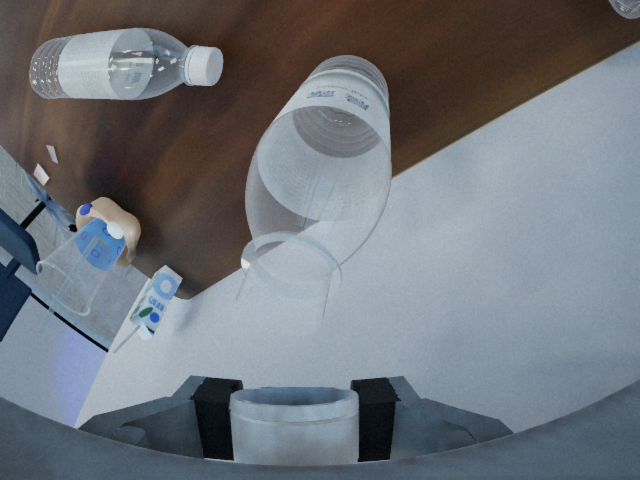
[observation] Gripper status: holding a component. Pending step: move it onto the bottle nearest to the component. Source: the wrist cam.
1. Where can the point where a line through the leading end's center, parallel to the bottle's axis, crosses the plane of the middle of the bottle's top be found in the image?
(320, 275)

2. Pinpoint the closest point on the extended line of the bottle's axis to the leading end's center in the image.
(256, 389)

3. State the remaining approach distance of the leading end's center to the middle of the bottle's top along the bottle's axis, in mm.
38.1 mm

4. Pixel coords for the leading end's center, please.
(294, 394)

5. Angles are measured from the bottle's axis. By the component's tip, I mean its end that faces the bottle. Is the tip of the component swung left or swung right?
It's swung left.

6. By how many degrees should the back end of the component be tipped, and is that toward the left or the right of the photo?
15°, toward the left.

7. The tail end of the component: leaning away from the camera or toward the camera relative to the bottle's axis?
away

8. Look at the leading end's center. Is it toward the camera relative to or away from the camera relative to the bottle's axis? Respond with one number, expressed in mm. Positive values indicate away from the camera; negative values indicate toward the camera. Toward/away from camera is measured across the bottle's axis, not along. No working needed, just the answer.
-4.1

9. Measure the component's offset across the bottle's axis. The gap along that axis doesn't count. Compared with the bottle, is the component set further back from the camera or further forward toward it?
Further forward

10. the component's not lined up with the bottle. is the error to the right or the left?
to the right

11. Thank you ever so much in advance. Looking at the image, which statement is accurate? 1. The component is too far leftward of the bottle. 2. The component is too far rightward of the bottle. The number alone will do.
2

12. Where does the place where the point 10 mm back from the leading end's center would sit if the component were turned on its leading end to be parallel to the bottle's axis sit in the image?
(285, 432)

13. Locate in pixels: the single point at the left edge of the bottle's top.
(240, 262)

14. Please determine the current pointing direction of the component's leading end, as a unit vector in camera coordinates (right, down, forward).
[-0.02, -0.95, 0.32]

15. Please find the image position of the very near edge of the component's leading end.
(305, 407)

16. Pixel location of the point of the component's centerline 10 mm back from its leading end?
(295, 432)

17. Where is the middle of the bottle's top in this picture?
(289, 275)

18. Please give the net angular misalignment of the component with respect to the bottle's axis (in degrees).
29 deg
